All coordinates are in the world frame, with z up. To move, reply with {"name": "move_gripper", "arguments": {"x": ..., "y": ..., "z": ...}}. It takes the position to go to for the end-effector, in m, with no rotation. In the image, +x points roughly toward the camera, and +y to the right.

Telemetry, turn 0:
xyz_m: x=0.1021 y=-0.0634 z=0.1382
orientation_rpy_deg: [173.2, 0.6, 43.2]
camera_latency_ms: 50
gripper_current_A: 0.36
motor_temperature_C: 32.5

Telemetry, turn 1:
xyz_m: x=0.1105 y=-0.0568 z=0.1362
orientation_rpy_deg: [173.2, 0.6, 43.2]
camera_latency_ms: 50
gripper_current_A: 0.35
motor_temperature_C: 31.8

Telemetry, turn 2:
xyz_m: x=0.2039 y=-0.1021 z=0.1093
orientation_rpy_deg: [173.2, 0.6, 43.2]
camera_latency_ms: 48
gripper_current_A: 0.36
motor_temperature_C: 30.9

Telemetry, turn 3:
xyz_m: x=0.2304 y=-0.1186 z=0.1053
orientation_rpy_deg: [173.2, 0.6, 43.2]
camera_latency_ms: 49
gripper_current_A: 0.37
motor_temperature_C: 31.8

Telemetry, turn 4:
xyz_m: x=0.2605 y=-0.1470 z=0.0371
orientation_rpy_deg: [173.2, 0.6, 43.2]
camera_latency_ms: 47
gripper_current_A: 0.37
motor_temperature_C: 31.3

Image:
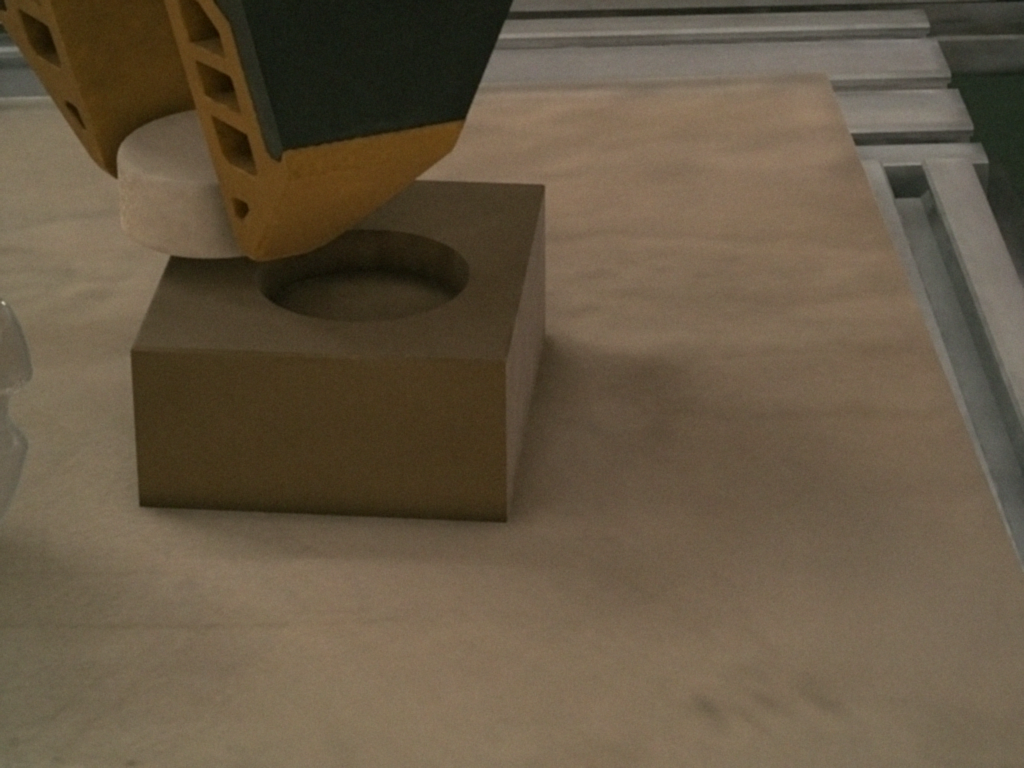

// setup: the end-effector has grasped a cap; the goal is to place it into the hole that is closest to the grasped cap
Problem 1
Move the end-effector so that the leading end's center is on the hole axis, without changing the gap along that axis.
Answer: {"name": "move_gripper", "arguments": {"x": 0.2698, "y": -0.1220, "z": 0.0371}}
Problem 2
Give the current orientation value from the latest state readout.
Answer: [173.2, 0.6, 43.2]
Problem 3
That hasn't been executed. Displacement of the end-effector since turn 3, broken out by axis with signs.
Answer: x=0.0301 y=-0.0284 z=-0.0682
